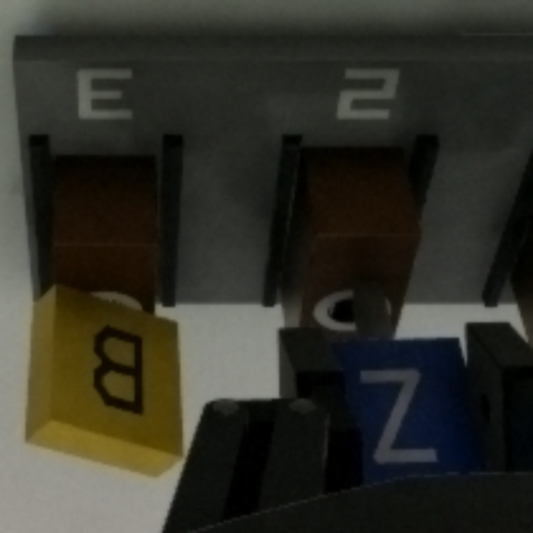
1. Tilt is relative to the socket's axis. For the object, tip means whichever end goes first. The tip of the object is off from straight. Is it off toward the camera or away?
toward
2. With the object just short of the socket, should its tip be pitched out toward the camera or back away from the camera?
Back away from the camera
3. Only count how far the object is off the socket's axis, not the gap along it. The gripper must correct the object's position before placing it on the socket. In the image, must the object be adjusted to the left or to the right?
To the left
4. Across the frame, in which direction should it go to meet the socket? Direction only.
left
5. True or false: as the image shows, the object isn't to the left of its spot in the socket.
True
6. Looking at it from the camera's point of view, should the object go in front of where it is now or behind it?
behind
